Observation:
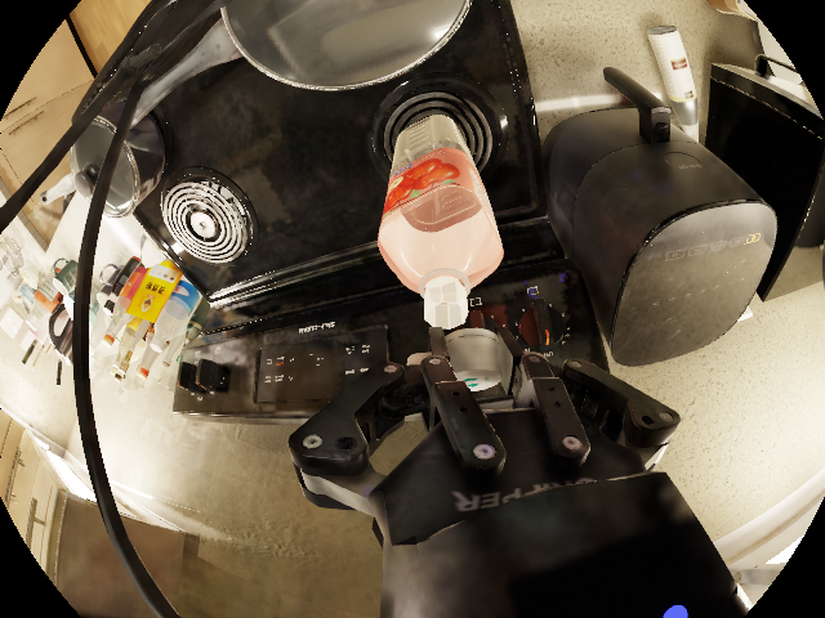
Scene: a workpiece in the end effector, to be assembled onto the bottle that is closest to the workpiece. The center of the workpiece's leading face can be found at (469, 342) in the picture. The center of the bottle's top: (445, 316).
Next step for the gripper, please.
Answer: Tilt the workpiece's tail end 5.6° nearer to the camera, pivoting on its leading end. Move the workpiece 12 mm to the left. Then push it straight on.

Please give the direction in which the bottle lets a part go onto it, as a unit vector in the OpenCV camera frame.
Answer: [0.03, -0.76, 0.65]

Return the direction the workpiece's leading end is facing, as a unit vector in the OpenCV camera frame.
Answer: [0.00, -0.82, 0.58]

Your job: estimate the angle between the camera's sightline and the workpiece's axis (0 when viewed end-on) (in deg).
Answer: 61.6

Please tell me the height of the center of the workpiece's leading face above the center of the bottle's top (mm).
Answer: 20

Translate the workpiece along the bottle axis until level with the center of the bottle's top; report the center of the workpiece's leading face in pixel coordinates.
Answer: (466, 313)

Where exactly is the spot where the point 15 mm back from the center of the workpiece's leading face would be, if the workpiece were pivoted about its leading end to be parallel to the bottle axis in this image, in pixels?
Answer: (471, 366)
